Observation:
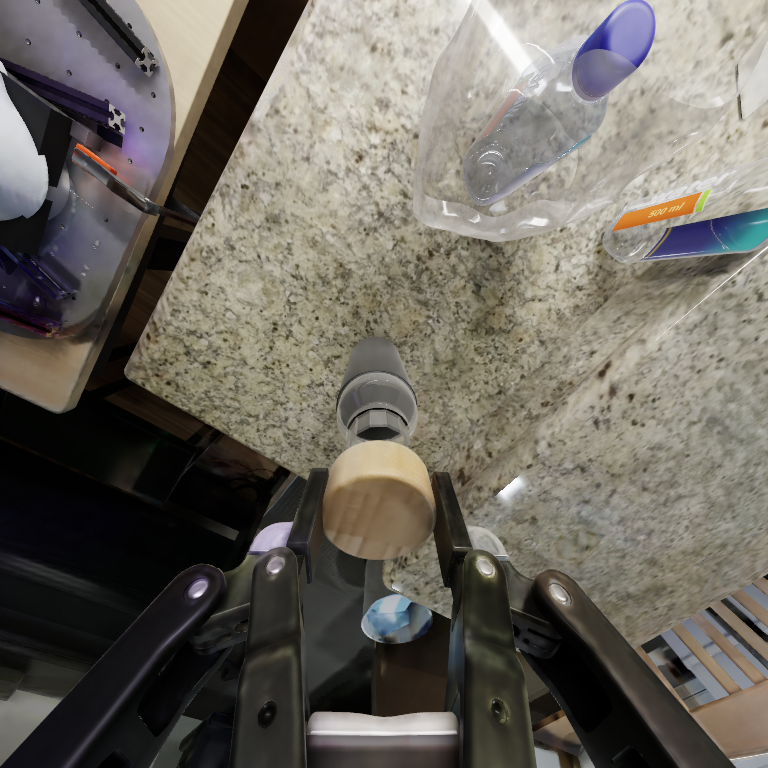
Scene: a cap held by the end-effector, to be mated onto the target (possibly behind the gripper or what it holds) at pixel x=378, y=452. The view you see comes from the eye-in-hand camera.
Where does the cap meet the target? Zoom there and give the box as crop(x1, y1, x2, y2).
crop(300, 360, 480, 540)
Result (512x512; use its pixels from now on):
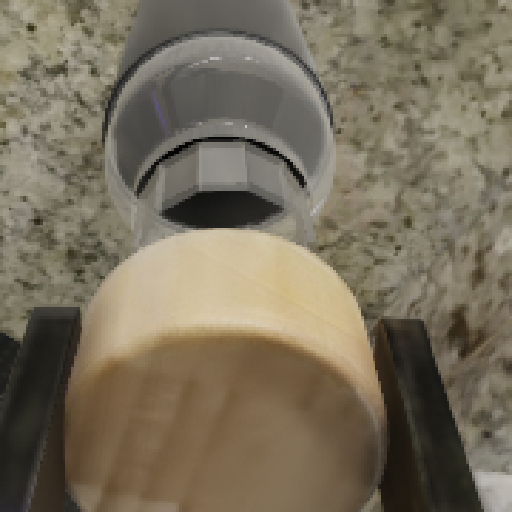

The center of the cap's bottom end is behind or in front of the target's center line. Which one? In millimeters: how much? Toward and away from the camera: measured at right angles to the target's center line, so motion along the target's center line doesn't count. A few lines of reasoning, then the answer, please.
Leading end at [223, 346], target at [224, 264]
Gap along the axis ≈ 38.5 mm
Pushed straight on, it lands at [219, 225]
Its miss has a component of 39.2 px toward the viewer
Scale that way ≈ 3.77 px/mm
Offset = 39.2 / 3.77 = 10.4 mm
Final answer: 10.4 mm in front

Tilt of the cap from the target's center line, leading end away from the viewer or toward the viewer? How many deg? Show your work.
If it were straight, the cap would be seen about 41° from end-on
It's seen about 42° from end-on
Its rear end leans 42 - 41 = 1° away from the viewer, so its leading end points toward the viewer
Final answer: 1 degree toward

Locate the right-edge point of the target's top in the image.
[318, 259]

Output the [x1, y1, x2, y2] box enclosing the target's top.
[131, 182, 317, 338]

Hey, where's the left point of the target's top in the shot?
[129, 268]

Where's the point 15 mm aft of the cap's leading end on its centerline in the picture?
[223, 415]

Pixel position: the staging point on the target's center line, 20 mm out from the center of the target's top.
[226, 323]

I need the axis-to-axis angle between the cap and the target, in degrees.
2
